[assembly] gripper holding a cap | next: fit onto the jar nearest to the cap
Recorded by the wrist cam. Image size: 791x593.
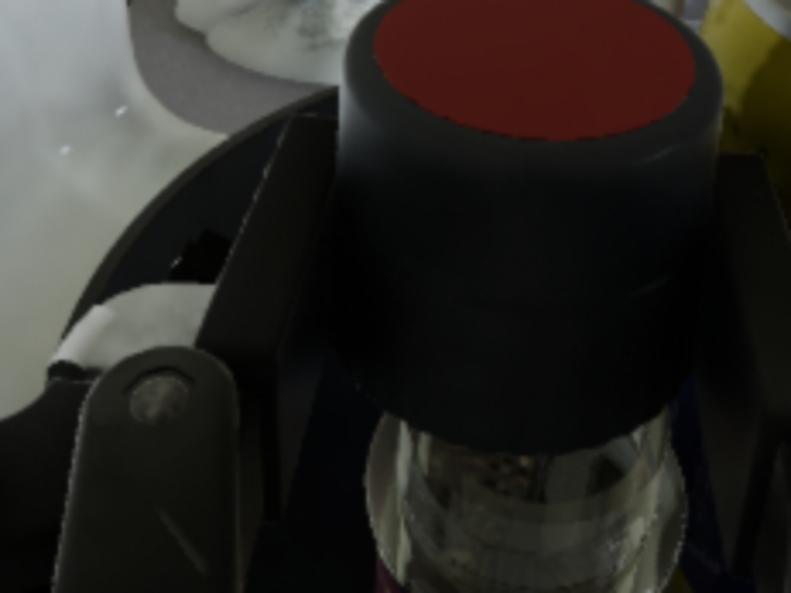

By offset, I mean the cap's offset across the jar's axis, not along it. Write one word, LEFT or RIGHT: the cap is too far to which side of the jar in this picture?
LEFT
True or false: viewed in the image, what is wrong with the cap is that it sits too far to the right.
False
